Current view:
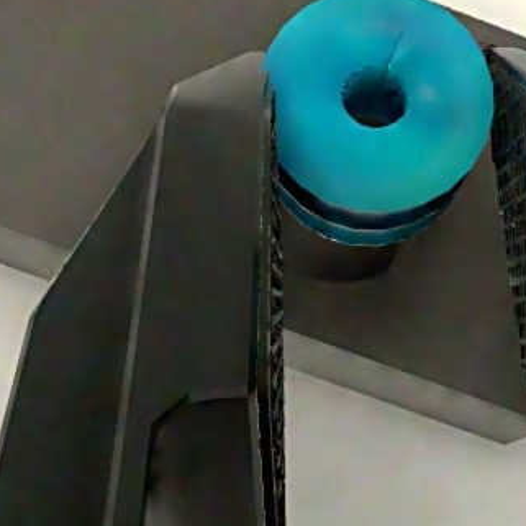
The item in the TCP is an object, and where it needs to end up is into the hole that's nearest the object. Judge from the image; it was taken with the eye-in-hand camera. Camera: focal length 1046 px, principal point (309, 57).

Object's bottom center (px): (365, 145)
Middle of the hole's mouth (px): (335, 188)
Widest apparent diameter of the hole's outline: 191 px
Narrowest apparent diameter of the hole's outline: 173 px
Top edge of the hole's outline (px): (334, 102)
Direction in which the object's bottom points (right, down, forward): [0.00, 0.35, 0.94]
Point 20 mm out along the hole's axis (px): (385, 116)
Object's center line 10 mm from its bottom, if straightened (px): (393, 104)
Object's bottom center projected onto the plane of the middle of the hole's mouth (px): (335, 188)

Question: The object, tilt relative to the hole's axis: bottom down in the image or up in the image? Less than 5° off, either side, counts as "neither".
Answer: Up

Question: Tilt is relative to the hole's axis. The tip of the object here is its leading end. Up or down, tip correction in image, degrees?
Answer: Down 7°

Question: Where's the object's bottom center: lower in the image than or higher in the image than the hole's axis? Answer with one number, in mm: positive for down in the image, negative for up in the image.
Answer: 0.0

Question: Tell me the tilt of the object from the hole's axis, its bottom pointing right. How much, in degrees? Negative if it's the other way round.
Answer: 12

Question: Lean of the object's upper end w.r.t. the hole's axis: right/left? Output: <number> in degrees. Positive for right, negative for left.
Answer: -12

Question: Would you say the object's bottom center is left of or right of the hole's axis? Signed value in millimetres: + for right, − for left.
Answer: 0.0
